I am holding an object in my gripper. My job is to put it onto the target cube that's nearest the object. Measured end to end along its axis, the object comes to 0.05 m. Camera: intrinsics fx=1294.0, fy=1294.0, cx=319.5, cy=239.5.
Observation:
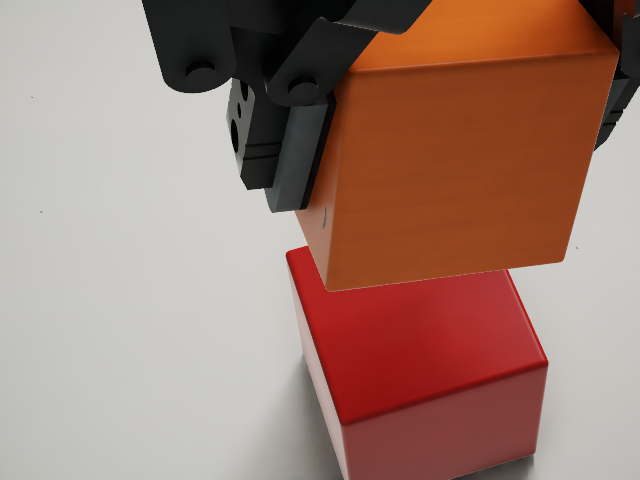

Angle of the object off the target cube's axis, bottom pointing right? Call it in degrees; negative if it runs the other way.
-9

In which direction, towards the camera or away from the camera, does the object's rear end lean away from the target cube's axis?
away

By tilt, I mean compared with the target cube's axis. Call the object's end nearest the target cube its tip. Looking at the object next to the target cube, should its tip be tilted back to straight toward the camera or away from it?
Its tip should be tilted back away from the camera.
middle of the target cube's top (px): [412, 304]
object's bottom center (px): [408, 201]
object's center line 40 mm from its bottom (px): [435, 36]
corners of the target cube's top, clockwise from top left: [284, 249], [477, 195], [550, 363], [340, 424]
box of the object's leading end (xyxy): [264, 122, 565, 295]
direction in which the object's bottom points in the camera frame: [-0.08, 0.76, 0.64]

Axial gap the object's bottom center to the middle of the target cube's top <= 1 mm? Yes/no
no
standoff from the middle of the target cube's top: 42.6 mm
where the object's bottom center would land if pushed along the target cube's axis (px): [412, 305]
